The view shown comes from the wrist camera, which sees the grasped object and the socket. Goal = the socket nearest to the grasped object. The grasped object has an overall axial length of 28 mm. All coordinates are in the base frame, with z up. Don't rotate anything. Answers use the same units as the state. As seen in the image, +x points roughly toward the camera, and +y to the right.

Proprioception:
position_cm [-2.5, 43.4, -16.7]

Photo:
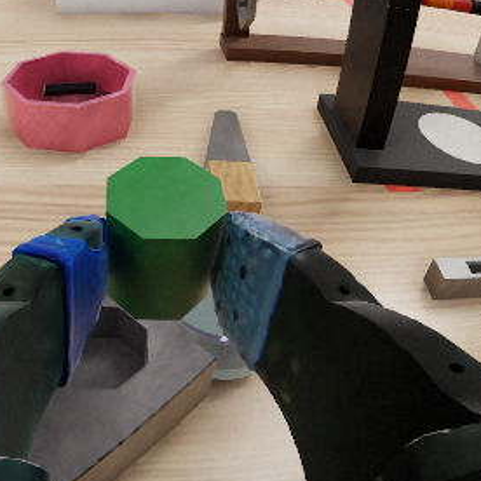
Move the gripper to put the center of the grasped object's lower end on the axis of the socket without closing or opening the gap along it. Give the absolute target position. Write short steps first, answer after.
Now at [-2.5, 43.4, -16.7]
Move by [-0.4, -1.5, 0.0]
x: -2.5 - 0.4 = -2.9
y: 43.4 - 1.5 = 41.9
z: -16.7 + 0.0 = -16.7
Answer: [-2.9, 41.9, -16.7]
